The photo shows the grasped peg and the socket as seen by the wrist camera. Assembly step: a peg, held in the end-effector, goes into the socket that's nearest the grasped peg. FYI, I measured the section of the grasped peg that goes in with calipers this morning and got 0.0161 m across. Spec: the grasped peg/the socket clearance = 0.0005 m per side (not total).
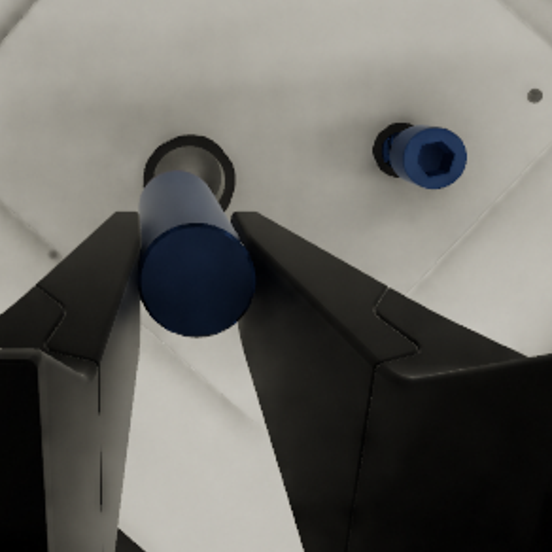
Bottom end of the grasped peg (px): (176, 207)
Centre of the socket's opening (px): (188, 182)
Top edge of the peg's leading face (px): (177, 169)
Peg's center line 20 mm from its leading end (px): (182, 229)
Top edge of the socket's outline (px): (189, 145)

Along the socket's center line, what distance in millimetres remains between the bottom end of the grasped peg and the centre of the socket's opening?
Can't tell exactly from nearly end-on: about 7 to 24 mm. A look from the side would settle it.
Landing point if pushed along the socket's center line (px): (172, 194)

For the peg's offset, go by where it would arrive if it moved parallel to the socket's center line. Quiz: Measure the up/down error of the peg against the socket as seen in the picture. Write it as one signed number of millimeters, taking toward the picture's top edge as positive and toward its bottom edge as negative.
-2.9 mm

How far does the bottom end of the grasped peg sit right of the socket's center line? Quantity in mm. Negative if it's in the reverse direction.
-3.8
